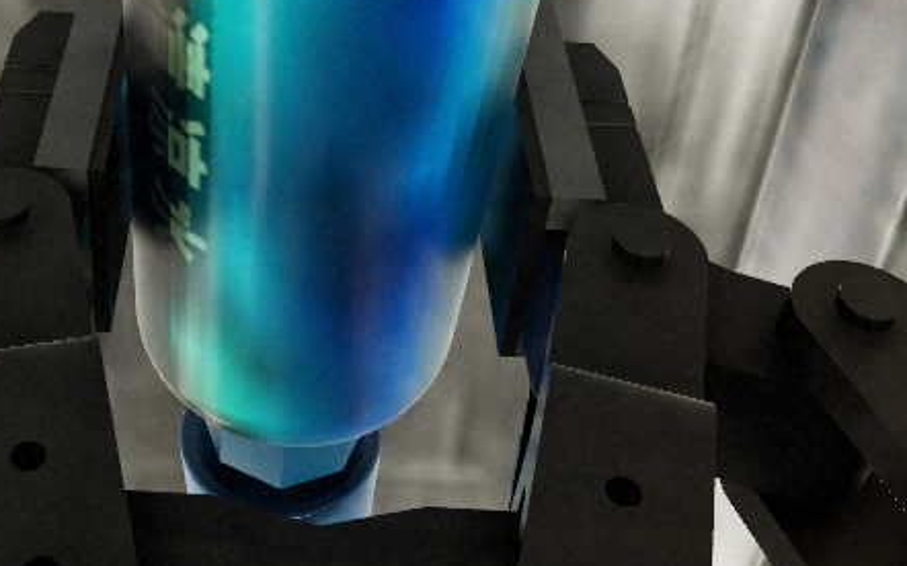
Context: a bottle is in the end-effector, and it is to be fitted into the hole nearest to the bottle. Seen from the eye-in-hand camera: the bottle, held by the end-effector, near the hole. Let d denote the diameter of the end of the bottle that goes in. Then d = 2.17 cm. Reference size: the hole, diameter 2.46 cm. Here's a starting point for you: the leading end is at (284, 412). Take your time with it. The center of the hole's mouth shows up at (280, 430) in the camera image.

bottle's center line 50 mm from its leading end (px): (308, 176)
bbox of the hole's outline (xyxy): [194, 363, 365, 504]
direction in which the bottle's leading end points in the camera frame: [-0.05, 0.70, 0.72]
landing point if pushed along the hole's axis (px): (284, 439)
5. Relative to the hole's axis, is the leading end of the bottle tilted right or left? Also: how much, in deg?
left, 3 degrees
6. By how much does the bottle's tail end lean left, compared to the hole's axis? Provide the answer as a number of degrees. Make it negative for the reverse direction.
-3
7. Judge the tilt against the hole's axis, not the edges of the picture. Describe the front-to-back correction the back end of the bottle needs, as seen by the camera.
Leaning away from the camera
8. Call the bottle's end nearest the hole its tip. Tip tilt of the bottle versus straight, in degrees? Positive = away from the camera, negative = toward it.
+7°
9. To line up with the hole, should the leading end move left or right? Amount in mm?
left, 0.5 mm
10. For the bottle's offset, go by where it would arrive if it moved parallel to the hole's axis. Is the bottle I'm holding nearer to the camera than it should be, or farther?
It's nearer than it should be.
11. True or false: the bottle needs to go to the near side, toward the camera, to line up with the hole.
False
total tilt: 8 degrees
